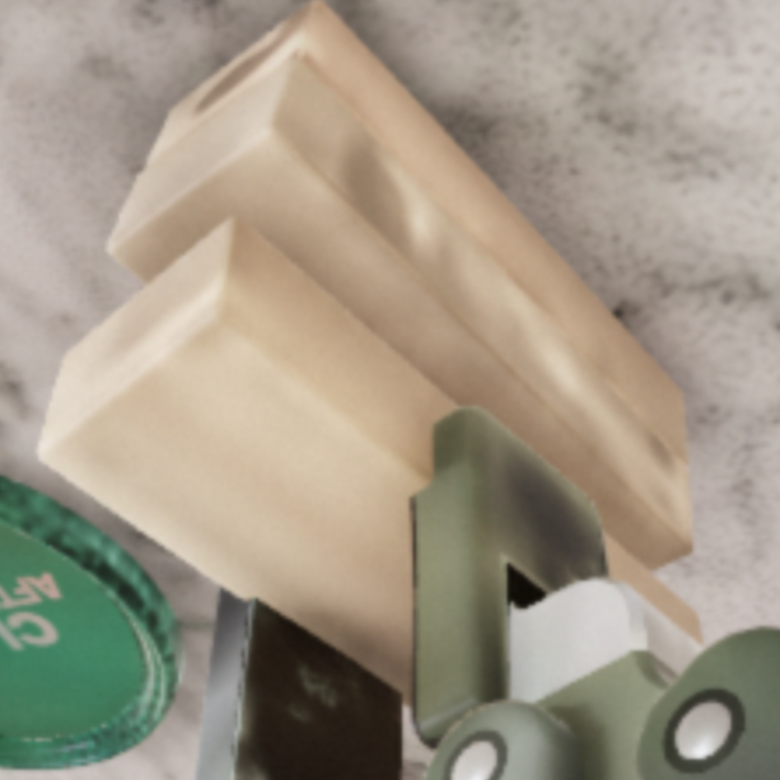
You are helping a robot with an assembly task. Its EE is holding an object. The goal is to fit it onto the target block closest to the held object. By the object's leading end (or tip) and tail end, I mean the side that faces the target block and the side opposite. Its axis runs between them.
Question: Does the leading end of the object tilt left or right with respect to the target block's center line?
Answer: Left
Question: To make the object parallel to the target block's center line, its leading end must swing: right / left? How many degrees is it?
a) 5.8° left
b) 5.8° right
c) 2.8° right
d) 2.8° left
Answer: b
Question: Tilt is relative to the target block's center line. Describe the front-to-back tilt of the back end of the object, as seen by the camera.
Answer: Leaning toward the camera
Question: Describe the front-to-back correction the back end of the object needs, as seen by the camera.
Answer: Leaning away from the camera
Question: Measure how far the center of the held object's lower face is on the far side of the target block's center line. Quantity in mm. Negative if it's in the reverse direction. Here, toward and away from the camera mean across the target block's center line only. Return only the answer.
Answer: 1.6
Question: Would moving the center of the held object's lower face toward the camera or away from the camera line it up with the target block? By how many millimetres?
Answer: Toward, 1.6 mm
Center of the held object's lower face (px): x=410, y=498
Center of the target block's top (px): x=422, y=416
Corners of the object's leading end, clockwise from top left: x=61, y=354, x=235, y=209, x=700, y=611, x=534, y=698
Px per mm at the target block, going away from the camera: 6.4
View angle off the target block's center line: 44.4°
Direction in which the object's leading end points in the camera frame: [-0.04, -0.64, 0.77]
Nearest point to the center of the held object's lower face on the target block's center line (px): x=413, y=488
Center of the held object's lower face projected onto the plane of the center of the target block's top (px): x=419, y=425
